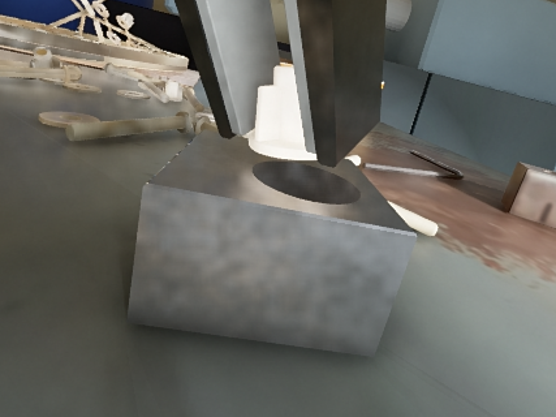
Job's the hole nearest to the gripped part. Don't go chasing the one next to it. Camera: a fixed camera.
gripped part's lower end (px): [297, 145]
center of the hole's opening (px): [306, 179]
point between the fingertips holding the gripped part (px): [295, 126]
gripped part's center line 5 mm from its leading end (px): [298, 125]
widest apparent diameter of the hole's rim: 112 px
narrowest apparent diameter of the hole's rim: 34 px
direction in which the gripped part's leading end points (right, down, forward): [-0.04, 0.96, 0.29]
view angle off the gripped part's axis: 75°
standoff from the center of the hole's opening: 8.0 mm
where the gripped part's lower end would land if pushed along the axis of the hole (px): [290, 176]
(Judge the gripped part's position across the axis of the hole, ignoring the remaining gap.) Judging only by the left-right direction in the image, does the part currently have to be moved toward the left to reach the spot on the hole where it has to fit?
No
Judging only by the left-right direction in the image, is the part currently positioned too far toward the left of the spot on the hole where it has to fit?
Yes
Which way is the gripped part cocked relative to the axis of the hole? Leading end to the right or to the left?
right
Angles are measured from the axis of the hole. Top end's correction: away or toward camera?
away
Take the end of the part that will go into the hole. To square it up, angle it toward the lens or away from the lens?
Toward the lens
